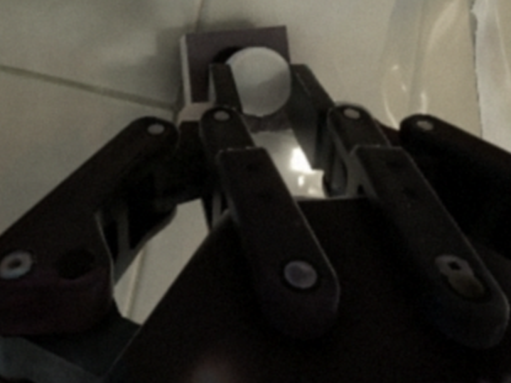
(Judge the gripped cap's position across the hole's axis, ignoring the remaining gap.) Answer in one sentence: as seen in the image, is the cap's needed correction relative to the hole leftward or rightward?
Its needed correction is leftward.
